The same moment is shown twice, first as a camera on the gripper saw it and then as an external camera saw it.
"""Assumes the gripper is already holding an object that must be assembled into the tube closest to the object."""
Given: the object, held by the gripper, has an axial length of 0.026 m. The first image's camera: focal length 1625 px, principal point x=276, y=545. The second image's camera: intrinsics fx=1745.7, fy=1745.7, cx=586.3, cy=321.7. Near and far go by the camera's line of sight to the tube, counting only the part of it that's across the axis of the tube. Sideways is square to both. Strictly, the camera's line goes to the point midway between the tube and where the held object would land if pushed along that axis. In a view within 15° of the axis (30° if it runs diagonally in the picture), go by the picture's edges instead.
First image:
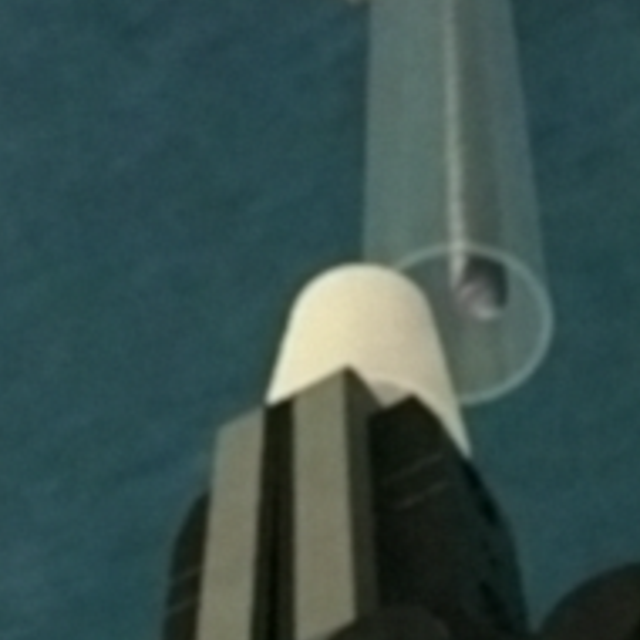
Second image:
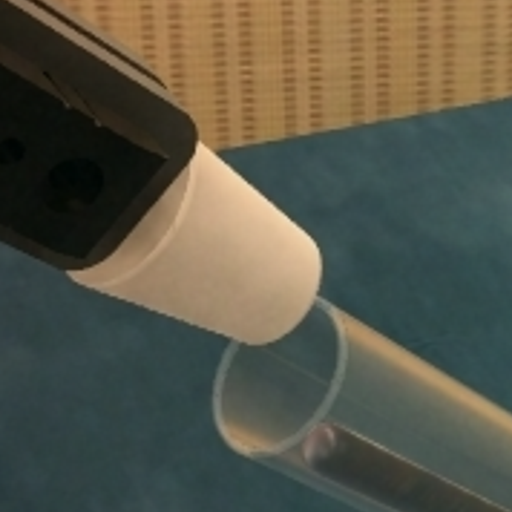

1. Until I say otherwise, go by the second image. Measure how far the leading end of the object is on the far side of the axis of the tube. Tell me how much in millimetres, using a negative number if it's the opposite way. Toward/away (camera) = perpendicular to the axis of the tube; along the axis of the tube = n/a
5.9
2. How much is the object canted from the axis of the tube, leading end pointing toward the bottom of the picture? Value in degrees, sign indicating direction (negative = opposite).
-1
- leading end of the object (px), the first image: x=361, y=323
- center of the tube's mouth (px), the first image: x=456, y=329
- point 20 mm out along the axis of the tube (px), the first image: x=462, y=435
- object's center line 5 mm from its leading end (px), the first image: x=361, y=348
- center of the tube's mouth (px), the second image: x=276, y=373
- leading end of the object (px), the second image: x=276, y=289
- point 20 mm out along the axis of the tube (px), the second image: x=157, y=308
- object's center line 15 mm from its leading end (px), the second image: x=190, y=238
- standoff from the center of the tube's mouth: 1.7 mm
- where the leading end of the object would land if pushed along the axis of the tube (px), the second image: x=285, y=294
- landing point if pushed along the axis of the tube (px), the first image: x=361, y=315
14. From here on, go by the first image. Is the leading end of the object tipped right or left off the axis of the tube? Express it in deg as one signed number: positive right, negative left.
-1
